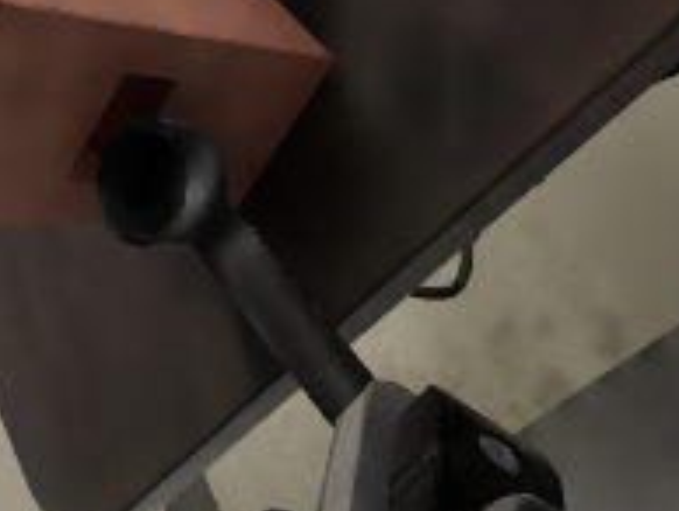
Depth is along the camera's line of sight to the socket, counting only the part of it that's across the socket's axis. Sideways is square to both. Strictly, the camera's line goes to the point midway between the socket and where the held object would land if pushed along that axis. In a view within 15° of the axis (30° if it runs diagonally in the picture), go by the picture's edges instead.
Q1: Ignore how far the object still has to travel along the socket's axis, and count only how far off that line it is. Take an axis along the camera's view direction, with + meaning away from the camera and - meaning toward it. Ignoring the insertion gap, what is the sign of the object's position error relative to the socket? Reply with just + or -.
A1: +

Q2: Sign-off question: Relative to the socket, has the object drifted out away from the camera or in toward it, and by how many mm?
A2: Out away from the camera, 1.8 mm
